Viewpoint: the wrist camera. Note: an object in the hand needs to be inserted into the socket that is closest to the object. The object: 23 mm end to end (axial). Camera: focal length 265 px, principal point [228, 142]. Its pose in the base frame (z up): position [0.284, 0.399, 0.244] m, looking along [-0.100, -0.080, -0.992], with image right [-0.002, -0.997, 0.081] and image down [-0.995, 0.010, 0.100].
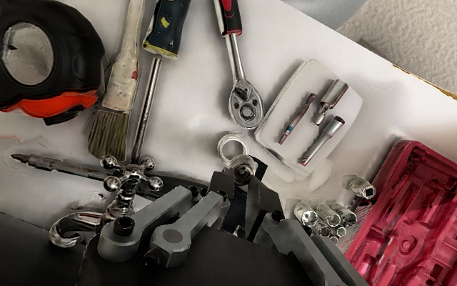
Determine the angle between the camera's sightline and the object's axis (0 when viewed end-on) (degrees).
13°

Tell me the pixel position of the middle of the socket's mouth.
[233, 152]

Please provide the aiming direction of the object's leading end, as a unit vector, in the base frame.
[0.03, -0.08, -1.00]

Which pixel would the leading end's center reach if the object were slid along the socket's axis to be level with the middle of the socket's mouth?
[237, 160]

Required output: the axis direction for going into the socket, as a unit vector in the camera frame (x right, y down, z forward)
[-0.08, -0.10, 0.99]

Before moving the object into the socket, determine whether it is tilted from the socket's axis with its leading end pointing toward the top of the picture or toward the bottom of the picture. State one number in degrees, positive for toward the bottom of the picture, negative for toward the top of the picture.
-2

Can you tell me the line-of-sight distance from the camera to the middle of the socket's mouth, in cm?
22.7 cm

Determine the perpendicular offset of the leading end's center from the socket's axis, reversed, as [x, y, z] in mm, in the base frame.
[7.4, 3.4, 0.0]

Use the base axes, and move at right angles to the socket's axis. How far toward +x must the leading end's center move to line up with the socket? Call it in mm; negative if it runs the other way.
7.4

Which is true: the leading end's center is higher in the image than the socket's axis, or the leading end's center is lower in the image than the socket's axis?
Lower

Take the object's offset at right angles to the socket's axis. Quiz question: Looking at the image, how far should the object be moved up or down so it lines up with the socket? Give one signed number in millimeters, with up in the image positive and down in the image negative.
+7.4 mm

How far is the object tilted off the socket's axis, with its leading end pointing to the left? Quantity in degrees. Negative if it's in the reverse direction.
-5

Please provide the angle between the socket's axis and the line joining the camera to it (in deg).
10°

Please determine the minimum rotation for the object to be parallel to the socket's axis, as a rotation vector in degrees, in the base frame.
[5, 2, 0]

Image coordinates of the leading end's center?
[241, 166]

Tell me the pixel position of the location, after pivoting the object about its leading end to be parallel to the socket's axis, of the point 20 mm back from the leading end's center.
[244, 171]

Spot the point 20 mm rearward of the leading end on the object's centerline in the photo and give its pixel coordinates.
[242, 172]
